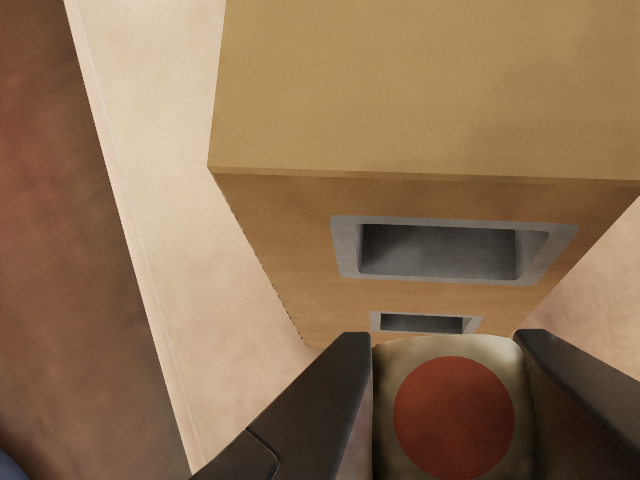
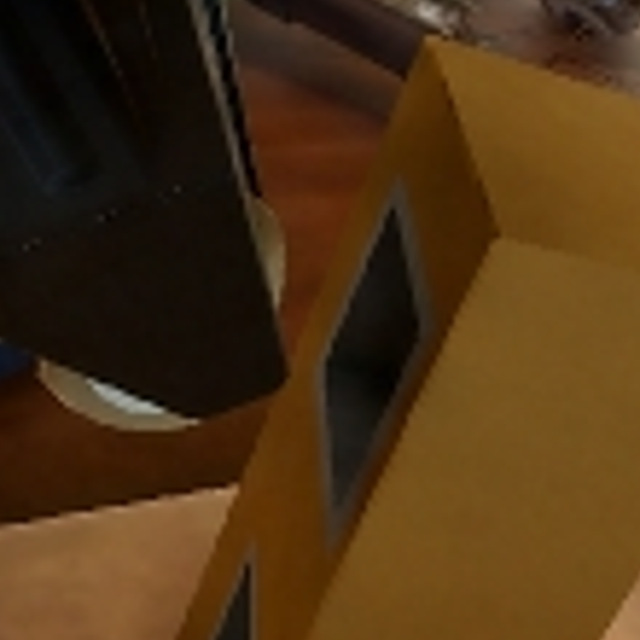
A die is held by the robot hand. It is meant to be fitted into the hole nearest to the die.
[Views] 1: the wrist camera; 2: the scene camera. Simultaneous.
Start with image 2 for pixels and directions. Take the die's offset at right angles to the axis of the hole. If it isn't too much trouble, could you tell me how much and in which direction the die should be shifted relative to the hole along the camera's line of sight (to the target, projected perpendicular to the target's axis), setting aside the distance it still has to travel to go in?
1 mm away from the camera

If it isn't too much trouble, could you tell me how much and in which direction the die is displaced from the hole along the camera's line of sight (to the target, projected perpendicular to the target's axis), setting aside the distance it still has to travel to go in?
1 mm toward the camera

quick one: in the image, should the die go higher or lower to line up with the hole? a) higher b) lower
b

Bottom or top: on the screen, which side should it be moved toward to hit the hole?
bottom

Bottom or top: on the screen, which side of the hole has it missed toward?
top

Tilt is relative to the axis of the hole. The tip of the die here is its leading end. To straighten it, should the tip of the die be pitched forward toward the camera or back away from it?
The tip should be pitched forward toward the camera.

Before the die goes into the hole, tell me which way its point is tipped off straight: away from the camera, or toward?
Away

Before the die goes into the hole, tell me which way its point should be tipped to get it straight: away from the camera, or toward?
Toward

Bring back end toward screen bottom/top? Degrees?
Toward screen top, 3.7°

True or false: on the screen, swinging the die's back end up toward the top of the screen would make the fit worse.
False
